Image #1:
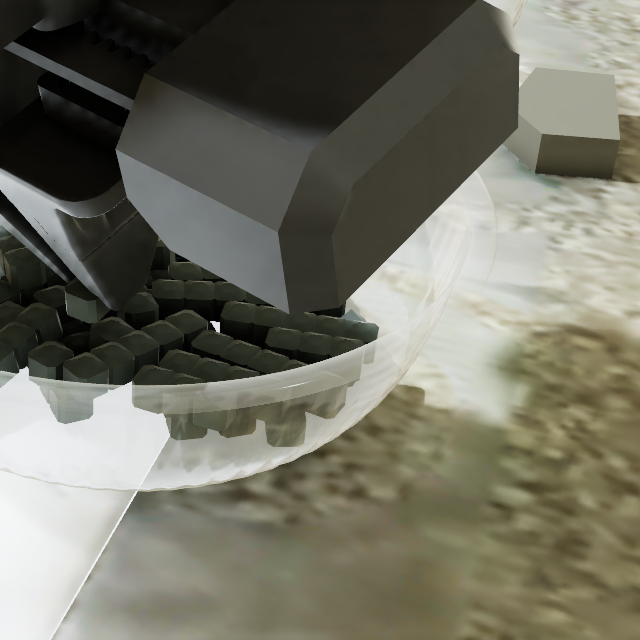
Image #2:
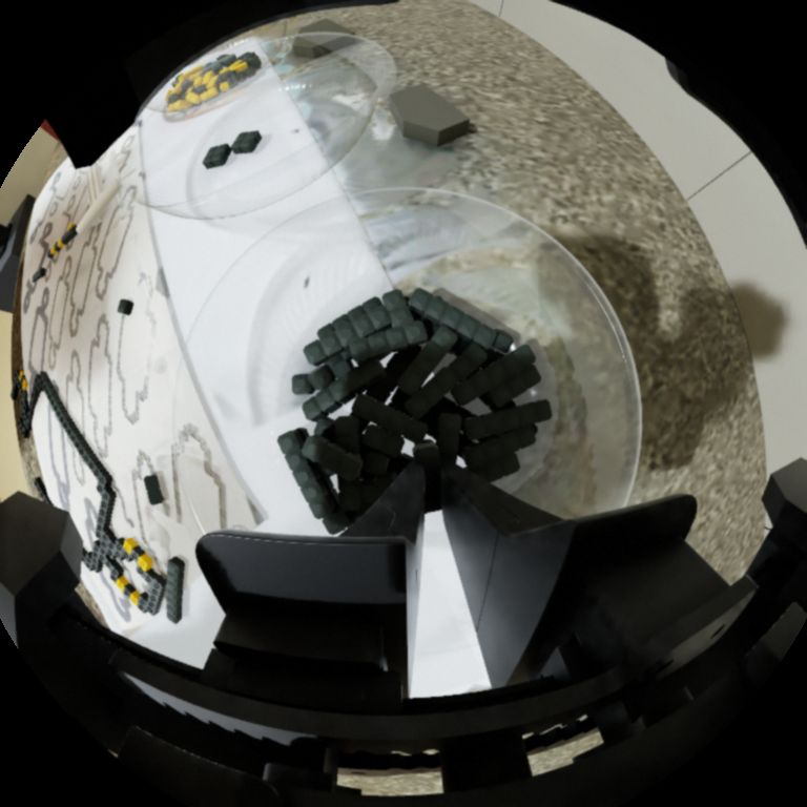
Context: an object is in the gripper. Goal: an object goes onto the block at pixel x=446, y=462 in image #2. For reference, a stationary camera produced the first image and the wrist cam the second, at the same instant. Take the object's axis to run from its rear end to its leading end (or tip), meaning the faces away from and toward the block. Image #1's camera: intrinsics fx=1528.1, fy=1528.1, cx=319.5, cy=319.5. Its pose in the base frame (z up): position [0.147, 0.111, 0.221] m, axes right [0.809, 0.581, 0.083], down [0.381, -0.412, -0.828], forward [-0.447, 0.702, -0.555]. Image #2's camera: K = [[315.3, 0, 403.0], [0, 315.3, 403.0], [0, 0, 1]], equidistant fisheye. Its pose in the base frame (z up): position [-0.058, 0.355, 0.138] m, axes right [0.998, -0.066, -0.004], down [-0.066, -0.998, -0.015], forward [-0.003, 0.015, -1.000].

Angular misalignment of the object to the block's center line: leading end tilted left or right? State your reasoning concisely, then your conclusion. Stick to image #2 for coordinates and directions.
Leading end at (429, 474)
10 mm back along its center line: (432, 484)
If it were straight, that would be at (431, 480)
The difference has a component of 0.9 px right
At about 3.1 px/mm, that's 0.9 / 3.1 = 0.3 mm
Its rear end leans asin(0.3 / 10) = 2° that way, so its leading end points left
Answer: Left
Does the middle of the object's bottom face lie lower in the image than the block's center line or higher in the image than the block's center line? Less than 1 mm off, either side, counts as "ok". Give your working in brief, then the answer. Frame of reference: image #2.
Leading end at (429, 474), block at (446, 462)
Gap along the axis ≈ 10.9 mm
Pushed straight on, it lands at (427, 468)
Its miss has a component of 6.2 px down in the image
Scale that way ≈ 2.54 px/mm
Offset = 6.2 / 2.54 = 2.4 mm
Answer: Lower
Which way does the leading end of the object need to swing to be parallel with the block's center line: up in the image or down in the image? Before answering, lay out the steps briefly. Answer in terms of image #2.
Leading end at (429, 474)
10 mm back along its center line: (432, 484)
If it were straight, that would be at (431, 480)
The difference has a component of 3.1 px down in the image
At about 3.0 px/mm, that's 3.1 / 3.0 = 1.0 mm
Its rear end leans asin(1.0 / 10) = 6° that way, so its leading end points up in the image
Answer: Down
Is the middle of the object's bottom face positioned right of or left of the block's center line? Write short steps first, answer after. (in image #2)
Leading end at (429, 474), block at (446, 462)
Gap along the axis ≈ 10.9 mm
Pushed straight on, it lands at (427, 468)
Its miss has a component of 18.9 px left
Scale that way ≈ 2.58 px/mm
Offset = 18.9 / 2.58 = 7.3 mm
Answer: Left
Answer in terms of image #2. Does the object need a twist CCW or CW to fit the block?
It needs an 18° twist CW.
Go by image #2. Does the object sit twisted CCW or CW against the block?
It sits twisted 18° CCW.
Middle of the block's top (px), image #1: (137, 339)
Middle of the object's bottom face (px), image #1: (107, 291)
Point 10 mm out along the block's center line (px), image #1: (138, 303)
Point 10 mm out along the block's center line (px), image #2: (449, 467)
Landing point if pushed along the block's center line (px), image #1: (107, 330)
